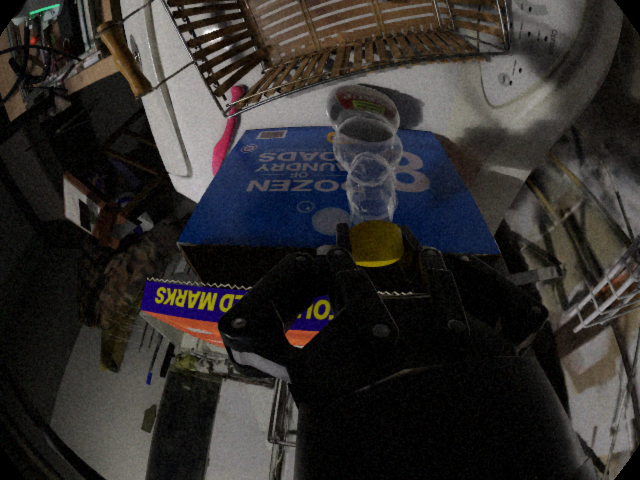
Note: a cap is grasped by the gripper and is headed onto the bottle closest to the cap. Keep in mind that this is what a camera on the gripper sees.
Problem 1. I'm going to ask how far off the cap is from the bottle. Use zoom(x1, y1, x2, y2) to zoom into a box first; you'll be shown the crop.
zoom(340, 160, 440, 260)
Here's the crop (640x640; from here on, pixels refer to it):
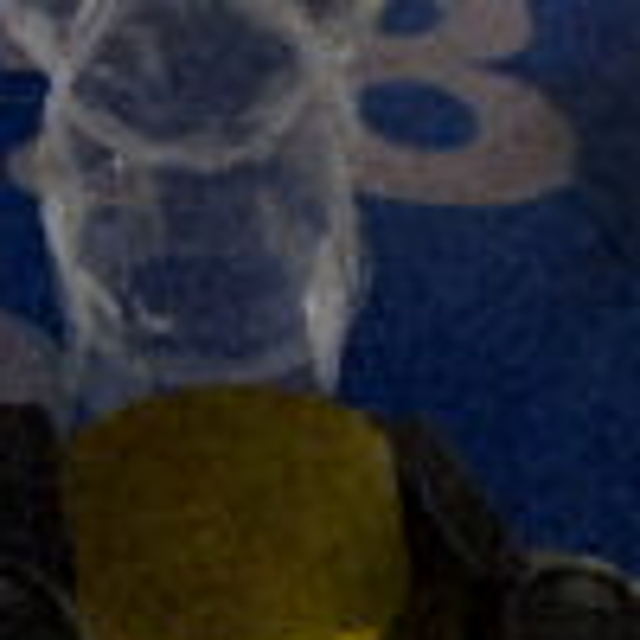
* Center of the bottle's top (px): (206, 352)
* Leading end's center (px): (216, 477)
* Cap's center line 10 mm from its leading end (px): (225, 567)
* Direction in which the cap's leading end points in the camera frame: [0.01, -0.87, 0.49]
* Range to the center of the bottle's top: 17.5 cm

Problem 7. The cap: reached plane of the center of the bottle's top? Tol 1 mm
No
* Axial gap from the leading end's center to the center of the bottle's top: 15.0 mm
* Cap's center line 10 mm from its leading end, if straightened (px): (222, 553)
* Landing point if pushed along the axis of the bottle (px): (207, 374)

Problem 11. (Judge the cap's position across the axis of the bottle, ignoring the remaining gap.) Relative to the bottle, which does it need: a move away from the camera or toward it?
toward

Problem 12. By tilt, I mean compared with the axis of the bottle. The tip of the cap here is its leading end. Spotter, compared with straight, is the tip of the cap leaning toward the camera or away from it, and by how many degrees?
Toward the camera, 14°

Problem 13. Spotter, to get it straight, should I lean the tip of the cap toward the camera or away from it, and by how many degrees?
Away from the camera, 14°
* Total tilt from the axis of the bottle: 14°
